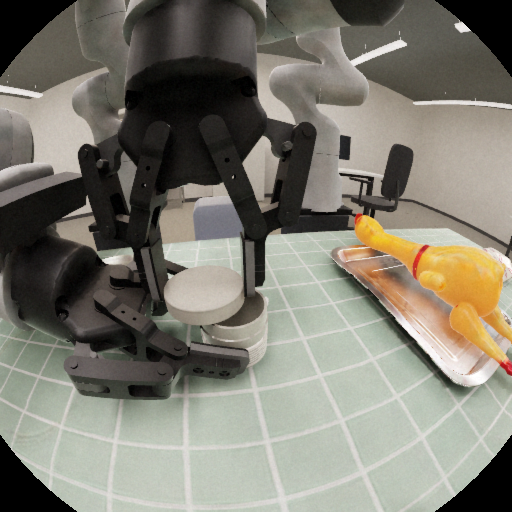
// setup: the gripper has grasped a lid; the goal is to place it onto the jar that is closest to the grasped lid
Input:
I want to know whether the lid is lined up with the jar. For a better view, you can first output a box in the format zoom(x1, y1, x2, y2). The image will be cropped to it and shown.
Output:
zoom(120, 210, 330, 420)
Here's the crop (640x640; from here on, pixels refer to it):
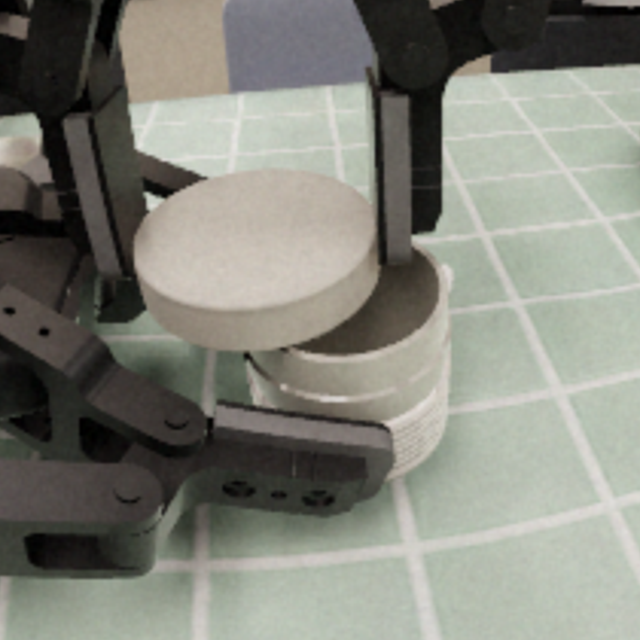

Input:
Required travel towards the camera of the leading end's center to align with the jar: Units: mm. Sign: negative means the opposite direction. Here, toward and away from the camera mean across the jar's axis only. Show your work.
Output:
Leading end at (259,269), jar at (342,285)
Gap along the axis ≈ 1.8 mm
Pushed straight on, it lands at (260,275)
Its miss has a component of 18.2 px further from the camera
Scale that way ≈ 2.85 px/mm
Offset = 18.2 / 2.85 = 6.4 mm
So: 6.4

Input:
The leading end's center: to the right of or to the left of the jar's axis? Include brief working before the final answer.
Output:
Leading end at (259,269), jar at (342,285)
Gap along the axis ≈ 1.8 mm
Pushed straight on, it lands at (260,275)
Its miss has a component of 80.0 px to the left
Scale that way ≈ 4.55 px/mm
Offset = 80.0 / 4.55 = 17.6 mm
So: left

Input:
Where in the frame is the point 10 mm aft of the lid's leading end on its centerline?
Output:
(253,232)

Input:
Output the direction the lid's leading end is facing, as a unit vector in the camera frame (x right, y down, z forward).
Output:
[0.01, 0.90, 0.44]

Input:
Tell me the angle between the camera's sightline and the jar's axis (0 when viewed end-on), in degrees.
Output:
50°

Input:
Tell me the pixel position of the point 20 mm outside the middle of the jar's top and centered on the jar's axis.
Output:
(336,207)
